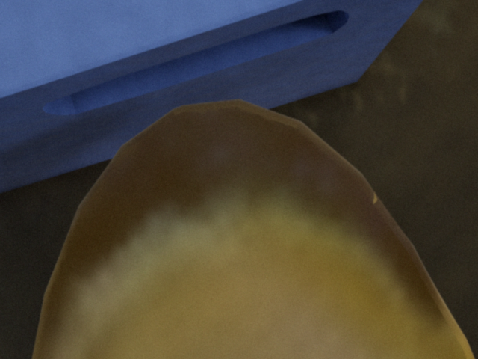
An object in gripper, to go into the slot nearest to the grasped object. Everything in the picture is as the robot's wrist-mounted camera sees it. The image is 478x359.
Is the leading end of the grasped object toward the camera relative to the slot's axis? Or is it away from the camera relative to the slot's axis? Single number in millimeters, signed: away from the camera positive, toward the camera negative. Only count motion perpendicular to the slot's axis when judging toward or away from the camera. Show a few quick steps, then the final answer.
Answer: Leading end at [210, 102], slot at [196, 65]
Gap along the axis ≈ 6.1 mm
Pushed straight in, it lands at [197, 60]
Its miss has a component of 4.6 px toward the camera
Scale that way ≈ 1.8 px/mm
Offset = 4.6 / 1.8 = 2.6 mm
=> -2.6
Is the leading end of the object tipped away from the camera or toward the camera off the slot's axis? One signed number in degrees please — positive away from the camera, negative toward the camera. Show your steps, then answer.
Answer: If it were straight, the object would be seen about 80° from end-on
It's seen about 80° from end-on
Its rear end leans 80 - 80 = 0°
=> 0
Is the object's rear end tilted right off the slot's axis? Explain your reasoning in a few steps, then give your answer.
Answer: Leading end at [210, 102]
30 mm back along its center line: [232, 319]
If it were straight, that would be at [273, 311]
The difference has a component of 42.3 px left
At about 7.29 px/mm, that's 42.3 / 7.29 = 5.8 mm
Its rear end leans asin(5.8 / 30) = 11° that way, so its leading end points right
=> no
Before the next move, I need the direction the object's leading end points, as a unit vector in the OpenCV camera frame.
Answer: [-0.10, -0.99, 0.03]
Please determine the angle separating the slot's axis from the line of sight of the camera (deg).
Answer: 76 deg
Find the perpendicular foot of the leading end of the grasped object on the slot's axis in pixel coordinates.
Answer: [208, 106]
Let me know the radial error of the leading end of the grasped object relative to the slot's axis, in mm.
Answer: 2.6 mm
